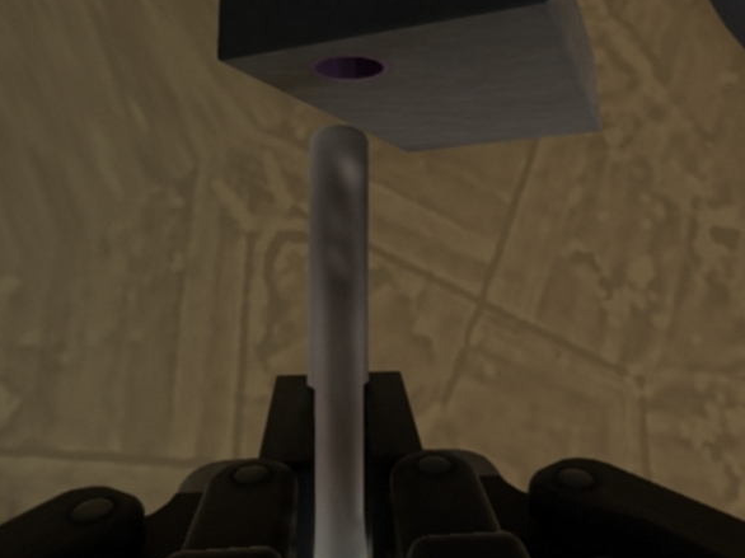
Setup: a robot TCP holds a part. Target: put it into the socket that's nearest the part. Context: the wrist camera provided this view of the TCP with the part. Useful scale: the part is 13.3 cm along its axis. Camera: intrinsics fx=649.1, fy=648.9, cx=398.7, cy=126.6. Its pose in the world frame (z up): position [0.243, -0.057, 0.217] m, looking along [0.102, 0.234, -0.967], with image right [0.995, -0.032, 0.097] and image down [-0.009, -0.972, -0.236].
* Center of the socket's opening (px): [349, 68]
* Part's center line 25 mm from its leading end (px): [339, 247]
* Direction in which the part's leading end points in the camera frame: [-0.02, -0.99, 0.12]
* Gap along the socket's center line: 11.1 mm
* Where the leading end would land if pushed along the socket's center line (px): [337, 72]
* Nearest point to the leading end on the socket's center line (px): [350, 120]
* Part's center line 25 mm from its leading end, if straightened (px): [339, 247]

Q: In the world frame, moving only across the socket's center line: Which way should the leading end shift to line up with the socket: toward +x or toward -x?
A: +x

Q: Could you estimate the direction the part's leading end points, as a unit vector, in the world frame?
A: [0.00, 0.99, 0.12]

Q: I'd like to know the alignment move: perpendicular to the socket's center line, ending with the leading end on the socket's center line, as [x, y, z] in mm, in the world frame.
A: [2.4, 0.0, 2.7]

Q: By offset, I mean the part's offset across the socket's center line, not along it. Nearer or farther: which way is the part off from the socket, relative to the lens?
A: Farther

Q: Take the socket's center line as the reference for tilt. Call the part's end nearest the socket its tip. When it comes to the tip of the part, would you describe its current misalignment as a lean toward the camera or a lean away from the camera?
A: Toward

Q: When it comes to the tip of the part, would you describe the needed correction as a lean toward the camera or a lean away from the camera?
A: Away
